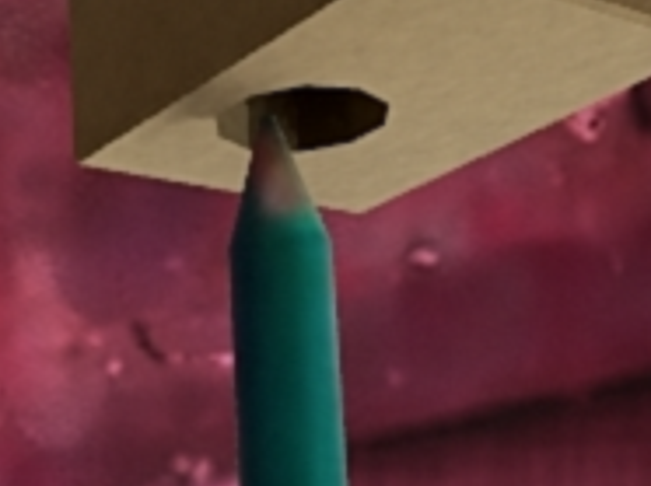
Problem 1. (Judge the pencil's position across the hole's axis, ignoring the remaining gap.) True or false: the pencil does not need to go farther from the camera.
False
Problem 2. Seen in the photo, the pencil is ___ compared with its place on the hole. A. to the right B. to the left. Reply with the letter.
B
